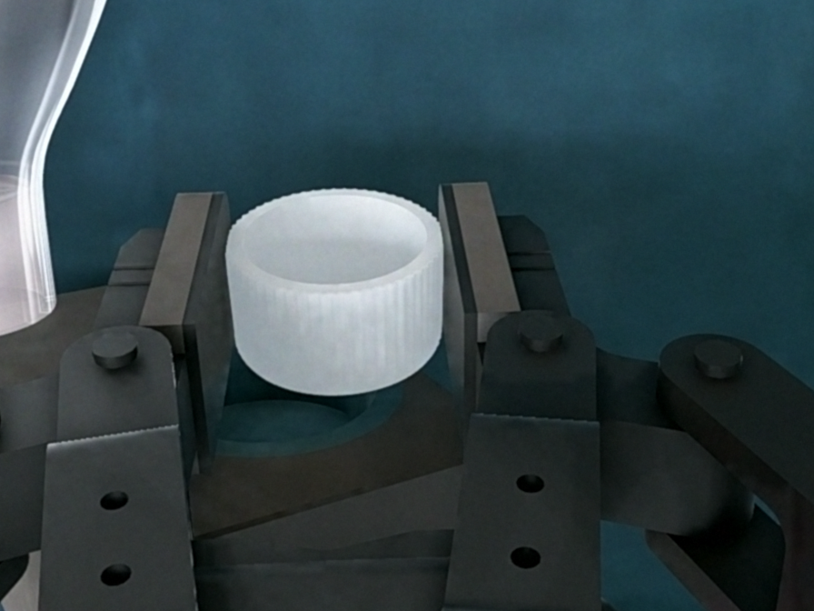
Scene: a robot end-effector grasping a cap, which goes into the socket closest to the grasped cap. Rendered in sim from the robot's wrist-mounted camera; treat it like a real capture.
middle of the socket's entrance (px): (266, 388)
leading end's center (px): (339, 339)
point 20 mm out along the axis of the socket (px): (263, 266)
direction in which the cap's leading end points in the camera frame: [0.02, 0.90, 0.44]
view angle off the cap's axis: 57 deg
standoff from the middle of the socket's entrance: 9 mm
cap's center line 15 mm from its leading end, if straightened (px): (338, 244)
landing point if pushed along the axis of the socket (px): (339, 395)

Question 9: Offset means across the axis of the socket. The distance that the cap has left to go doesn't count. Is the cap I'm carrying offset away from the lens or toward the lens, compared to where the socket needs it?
It's offset toward the lens.

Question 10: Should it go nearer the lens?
No

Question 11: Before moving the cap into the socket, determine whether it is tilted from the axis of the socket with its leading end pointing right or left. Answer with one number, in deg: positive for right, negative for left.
+2

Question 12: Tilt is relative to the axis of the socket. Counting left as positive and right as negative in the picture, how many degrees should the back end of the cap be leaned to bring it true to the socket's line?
-2°

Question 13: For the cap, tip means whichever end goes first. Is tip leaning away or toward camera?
away

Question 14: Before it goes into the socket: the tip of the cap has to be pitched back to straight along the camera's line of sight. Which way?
Toward the lens
